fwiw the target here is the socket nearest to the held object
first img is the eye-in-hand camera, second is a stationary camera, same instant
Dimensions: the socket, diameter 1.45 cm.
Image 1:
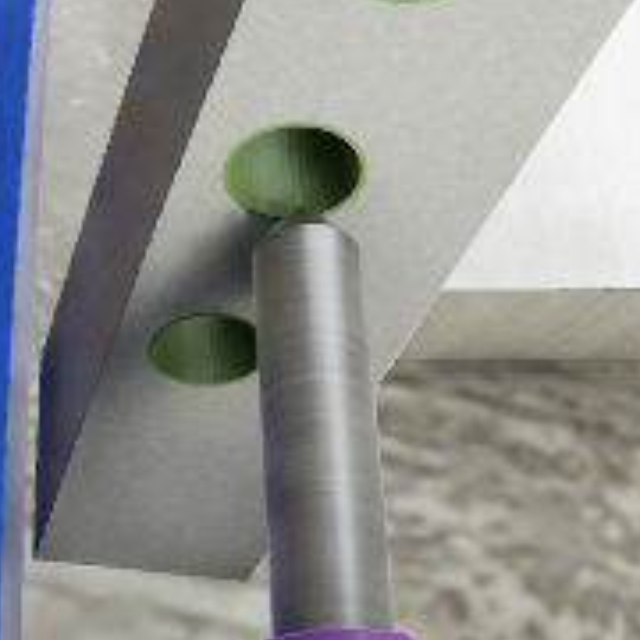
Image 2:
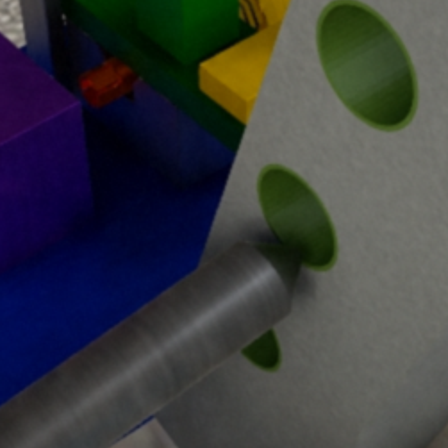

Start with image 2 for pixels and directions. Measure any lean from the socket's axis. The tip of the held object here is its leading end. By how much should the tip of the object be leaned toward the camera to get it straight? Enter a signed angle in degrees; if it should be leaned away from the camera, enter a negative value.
-5°
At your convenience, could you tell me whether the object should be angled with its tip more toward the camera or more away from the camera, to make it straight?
Away
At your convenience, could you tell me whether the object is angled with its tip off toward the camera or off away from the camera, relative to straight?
Toward
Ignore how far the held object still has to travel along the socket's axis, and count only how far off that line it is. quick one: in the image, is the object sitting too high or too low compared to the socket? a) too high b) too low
b
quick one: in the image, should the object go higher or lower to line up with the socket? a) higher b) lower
a
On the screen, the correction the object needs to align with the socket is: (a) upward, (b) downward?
(a) upward
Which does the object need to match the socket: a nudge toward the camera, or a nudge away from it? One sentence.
It needs a nudge toward the camera.
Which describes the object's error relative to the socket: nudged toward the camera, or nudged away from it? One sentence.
It's nudged away from the camera.
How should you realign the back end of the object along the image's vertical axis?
Tilt it up
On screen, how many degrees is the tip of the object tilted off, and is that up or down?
3°, up
